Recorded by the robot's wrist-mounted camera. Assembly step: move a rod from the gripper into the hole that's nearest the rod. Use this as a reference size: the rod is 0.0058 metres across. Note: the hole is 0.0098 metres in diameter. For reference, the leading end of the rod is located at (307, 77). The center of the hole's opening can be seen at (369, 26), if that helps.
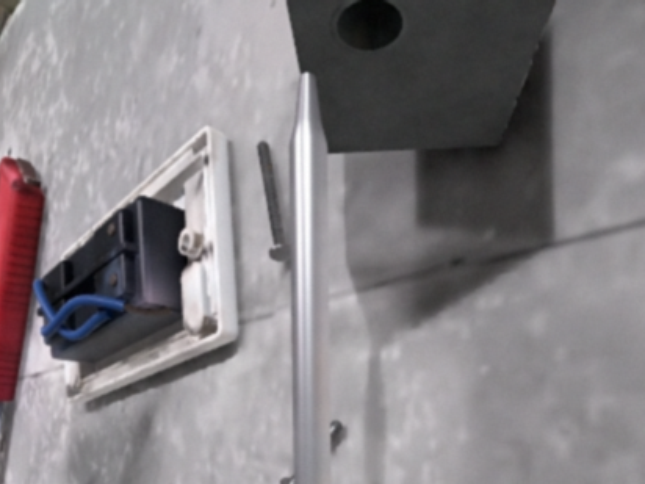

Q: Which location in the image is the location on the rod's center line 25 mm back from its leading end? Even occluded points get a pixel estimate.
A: (309, 247)
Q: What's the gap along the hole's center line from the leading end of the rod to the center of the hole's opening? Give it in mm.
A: 7.5 mm
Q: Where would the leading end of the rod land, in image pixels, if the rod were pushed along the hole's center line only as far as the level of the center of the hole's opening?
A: (307, 28)
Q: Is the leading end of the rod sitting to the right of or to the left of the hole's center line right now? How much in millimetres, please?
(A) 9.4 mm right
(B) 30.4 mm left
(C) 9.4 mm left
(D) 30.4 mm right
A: C
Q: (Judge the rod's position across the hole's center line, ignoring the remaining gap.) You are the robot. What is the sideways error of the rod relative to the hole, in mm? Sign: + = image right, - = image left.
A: -9.4 mm
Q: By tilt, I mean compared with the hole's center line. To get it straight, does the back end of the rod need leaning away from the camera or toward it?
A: Toward the camera
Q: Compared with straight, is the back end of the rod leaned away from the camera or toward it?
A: Away from the camera
